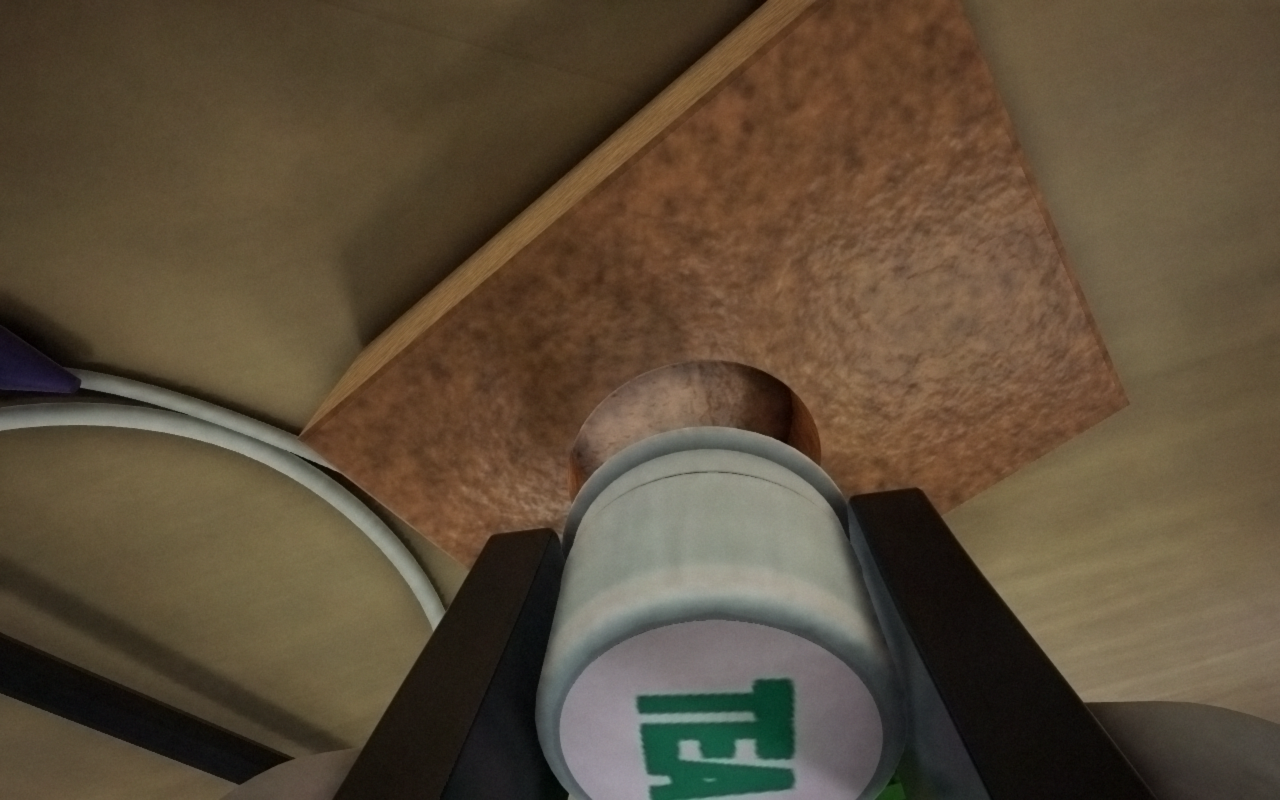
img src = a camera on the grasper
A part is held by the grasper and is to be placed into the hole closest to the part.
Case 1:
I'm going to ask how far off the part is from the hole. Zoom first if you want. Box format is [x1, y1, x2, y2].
[180, 60, 920, 800]
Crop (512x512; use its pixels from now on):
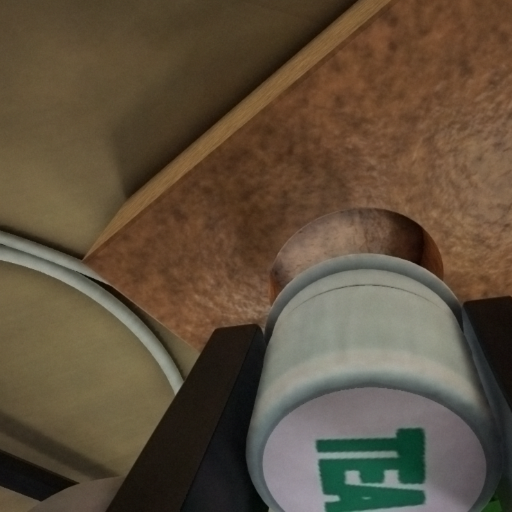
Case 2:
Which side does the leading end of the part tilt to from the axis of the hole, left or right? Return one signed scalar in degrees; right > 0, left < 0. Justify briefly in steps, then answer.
Leading end at (364, 343)
20 mm back along its center line: (371, 446)
If it were straight, that would be at (394, 456)
The difference has a component of 20.1 px left
At about 8.22 px/mm, that's 20.1 / 8.22 = 2.4 mm
Its tail end leans asin(2.4 / 20) = 7° that way, so its leading end points right
So: 7
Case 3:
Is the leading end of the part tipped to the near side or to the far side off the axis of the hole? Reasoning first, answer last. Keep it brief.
Leading end at (364, 343)
20 mm back along its center line: (371, 446)
If it were straight, that would be at (394, 456)
The difference has a component of 12.6 px to the near side
At about 5.17 px/mm, that's 12.6 / 5.17 = 2.4 mm
Its tail end leans asin(2.4 / 20) = 7° that way, so its leading end points to the far side
So: far side
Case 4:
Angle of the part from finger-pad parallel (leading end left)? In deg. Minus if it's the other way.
1
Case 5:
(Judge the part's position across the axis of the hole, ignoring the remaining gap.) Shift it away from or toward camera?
Away
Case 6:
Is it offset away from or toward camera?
Toward
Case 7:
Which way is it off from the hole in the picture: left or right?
Left
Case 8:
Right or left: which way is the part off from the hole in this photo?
It's off to the left.
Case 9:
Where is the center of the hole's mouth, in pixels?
(356, 287)
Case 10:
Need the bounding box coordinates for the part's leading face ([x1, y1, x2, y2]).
[265, 253, 468, 418]
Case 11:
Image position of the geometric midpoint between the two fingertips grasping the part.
(369, 369)
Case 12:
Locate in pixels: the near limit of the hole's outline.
(335, 211)
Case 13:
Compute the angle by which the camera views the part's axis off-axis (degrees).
37
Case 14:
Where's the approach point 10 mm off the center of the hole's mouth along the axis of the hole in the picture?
(365, 317)
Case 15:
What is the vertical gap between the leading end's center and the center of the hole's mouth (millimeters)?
23.3
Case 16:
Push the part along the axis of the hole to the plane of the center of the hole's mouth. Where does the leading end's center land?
(344, 266)
